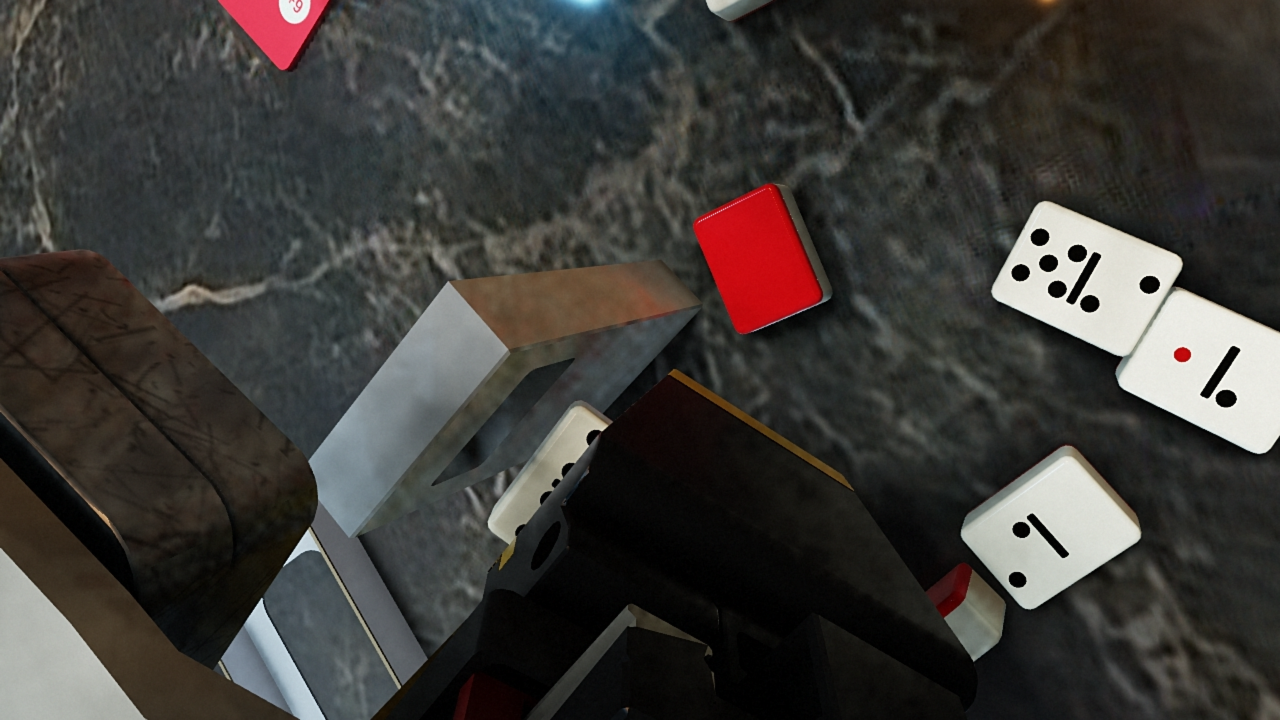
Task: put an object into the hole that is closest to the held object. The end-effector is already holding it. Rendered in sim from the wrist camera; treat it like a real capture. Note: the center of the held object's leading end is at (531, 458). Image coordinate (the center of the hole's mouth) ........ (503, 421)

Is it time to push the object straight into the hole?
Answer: Not yet. Tilt the object's tail end 13 deg left and 14 deg toward the camera, pivoting on its leading end. Turn it 22 deg counterclockwise, as seen from its tail end. Then guide it straight in.
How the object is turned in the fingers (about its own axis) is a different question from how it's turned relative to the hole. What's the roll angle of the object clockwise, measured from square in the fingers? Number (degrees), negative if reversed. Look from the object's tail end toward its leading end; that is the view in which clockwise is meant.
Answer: +22
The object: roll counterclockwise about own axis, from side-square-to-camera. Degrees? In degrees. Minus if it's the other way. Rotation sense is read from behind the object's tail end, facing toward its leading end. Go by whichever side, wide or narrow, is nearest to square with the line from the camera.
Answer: +9
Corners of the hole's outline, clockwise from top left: (530, 369), (577, 356), (480, 466), (427, 488)
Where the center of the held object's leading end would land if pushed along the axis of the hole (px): (501, 423)
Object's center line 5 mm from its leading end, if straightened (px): (548, 477)
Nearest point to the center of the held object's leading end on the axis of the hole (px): (533, 456)
